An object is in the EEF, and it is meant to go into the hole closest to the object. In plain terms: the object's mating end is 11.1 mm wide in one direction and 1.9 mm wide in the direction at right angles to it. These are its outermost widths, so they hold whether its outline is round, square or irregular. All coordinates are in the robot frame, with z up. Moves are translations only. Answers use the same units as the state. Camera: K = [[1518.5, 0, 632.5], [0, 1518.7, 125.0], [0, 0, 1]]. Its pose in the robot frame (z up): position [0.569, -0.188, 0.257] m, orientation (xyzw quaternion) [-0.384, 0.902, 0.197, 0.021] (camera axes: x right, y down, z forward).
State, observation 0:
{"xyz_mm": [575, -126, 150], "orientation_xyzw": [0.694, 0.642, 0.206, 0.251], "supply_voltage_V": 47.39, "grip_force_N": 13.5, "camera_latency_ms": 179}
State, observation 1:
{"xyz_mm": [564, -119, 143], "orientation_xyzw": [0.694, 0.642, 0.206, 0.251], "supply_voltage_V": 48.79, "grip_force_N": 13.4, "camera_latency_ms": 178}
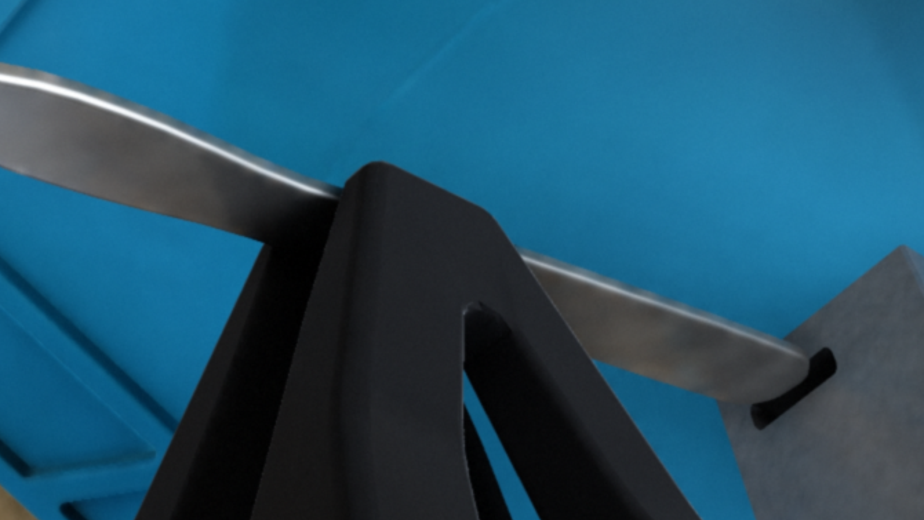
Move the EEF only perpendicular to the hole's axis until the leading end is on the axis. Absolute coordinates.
[564, -119, 143]
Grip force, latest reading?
13.4 N
